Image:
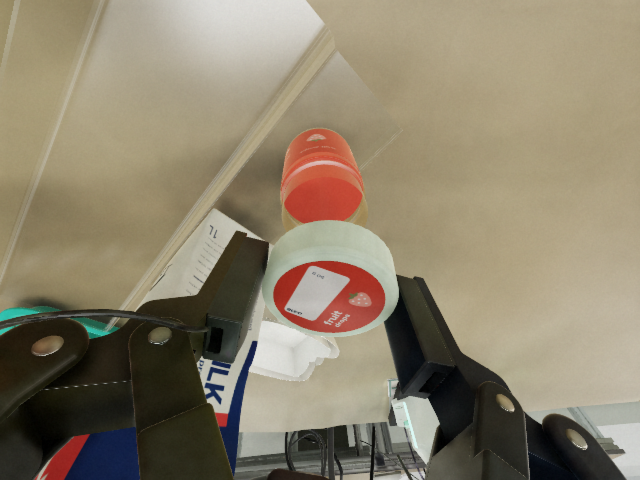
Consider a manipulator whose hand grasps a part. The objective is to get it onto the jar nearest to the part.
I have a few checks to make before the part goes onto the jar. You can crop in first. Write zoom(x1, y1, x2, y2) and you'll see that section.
zoom(240, 140, 450, 350)
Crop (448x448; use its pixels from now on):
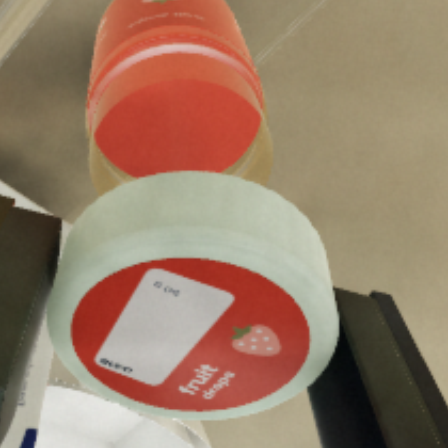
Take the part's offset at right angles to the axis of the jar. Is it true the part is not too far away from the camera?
No
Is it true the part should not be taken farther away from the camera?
Yes
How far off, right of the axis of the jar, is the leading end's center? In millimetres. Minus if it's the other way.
-0.6
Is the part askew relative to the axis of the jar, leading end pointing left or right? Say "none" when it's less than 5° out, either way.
right
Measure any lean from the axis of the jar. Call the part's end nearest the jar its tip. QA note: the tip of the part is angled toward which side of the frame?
Right
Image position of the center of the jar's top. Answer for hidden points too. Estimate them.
(181, 165)
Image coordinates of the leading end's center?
(192, 277)
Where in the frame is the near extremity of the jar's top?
(171, 79)
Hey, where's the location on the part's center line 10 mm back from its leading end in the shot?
(191, 313)
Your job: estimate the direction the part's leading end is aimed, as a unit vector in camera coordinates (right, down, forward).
[0.06, -0.63, 0.78]
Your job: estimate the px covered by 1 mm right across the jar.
3.9
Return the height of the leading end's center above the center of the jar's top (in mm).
35.9
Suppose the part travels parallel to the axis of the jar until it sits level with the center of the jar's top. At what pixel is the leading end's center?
(181, 179)
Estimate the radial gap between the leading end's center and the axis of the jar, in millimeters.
4.4
